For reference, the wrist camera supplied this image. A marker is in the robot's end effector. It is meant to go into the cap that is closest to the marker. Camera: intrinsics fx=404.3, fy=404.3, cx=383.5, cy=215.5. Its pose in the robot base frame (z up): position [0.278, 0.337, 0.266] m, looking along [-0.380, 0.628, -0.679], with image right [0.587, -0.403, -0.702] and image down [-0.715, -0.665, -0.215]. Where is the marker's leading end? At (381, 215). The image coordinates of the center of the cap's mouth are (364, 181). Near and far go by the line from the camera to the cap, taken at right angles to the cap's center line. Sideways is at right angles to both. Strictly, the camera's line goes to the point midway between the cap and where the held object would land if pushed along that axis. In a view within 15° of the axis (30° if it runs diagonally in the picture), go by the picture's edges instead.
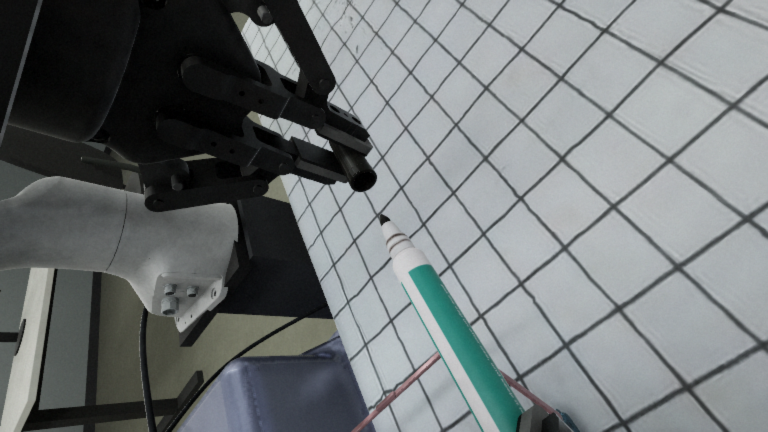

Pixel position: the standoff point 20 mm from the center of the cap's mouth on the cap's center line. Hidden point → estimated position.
(377, 204)

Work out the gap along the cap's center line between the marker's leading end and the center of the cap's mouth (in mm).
30 mm

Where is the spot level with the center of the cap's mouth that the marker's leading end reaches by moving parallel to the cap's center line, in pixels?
(360, 179)

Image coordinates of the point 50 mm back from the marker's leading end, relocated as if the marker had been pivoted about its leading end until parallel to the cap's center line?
(426, 292)

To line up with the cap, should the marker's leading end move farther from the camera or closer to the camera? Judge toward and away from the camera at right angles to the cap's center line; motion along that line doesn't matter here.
Farther

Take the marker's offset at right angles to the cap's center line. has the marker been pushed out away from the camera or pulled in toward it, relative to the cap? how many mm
pulled in toward the camera, 3 mm

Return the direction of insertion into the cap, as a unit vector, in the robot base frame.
[0.00, 1.00, -0.01]

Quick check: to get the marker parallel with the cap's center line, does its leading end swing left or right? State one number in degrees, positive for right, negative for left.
0

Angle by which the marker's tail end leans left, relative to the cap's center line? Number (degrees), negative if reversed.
0

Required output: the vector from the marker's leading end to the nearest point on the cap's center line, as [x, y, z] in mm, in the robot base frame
[-0.1, 0.0, -3.0]

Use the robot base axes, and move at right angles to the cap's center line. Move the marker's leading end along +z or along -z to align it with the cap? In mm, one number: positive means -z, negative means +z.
3

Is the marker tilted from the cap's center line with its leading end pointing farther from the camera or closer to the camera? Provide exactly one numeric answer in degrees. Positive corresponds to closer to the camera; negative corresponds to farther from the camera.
1

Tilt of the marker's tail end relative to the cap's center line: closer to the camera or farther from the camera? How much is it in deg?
Farther, 1°

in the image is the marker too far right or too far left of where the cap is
too far left

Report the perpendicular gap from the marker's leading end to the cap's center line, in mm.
3 mm
